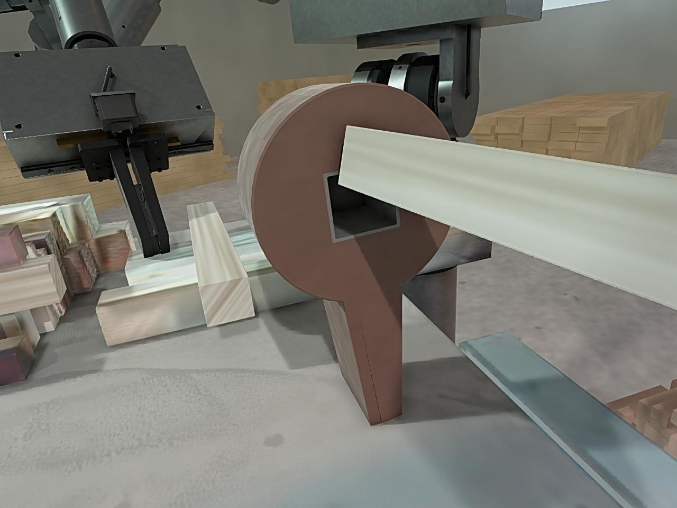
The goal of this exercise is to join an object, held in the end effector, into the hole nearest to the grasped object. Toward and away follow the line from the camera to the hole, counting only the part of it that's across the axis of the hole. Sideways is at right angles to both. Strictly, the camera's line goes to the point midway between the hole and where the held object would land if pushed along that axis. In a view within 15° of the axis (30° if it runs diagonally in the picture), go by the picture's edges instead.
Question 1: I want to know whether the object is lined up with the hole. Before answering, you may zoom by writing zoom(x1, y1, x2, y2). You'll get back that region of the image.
zoom(280, 0, 580, 300)
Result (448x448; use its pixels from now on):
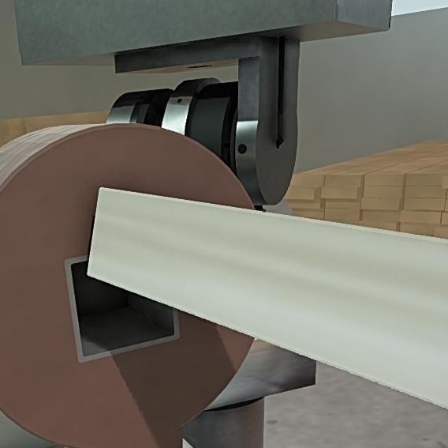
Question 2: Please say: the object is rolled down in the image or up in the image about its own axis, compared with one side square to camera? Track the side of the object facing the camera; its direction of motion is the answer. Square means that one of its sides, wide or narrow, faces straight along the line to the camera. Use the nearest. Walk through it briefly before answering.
Across its leading end, its midline runs from [124, 277] to [137, 192]
Square to the camera, that would run from [120, 277] to [141, 193]
So it's rolled about 6° down in the image
=> Down
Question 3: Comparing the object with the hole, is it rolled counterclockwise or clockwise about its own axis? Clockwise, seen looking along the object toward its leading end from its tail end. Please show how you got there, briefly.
Across its leading end, its midline runs from [124, 277] to [137, 192]
Matched to the hole, that would run from [134, 276] to [127, 193]
So it's rolled about 17° clockwise
=> Clockwise
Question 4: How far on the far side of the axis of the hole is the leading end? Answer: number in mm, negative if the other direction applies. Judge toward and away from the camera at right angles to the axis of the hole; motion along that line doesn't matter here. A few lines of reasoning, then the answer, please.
Leading end at [130, 236], hole at [125, 301]
Gap along the axis ≈ 6.4 mm
Pushed straight in, it lands at [119, 231]
Its miss has a component of 35.6 px closer to the camera
Scale that way ≈ 4.34 px/mm
Offset = 35.6 / 4.34 = 8.2 mm
=> -8.2
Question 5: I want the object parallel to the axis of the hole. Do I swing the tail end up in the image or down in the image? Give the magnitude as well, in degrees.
Down, 5°
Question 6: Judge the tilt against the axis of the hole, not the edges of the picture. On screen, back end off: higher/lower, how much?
Higher, 5°
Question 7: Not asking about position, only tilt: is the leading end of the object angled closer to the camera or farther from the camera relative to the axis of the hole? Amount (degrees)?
Closer, 11°
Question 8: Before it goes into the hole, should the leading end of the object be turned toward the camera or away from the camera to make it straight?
away
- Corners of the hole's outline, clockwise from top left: [70, 264], [167, 244], [174, 335], [83, 357]
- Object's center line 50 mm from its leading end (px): [336, 287]
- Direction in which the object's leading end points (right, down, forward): [-0.50, -0.31, 0.80]
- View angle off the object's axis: 35°
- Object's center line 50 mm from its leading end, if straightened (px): [277, 289]
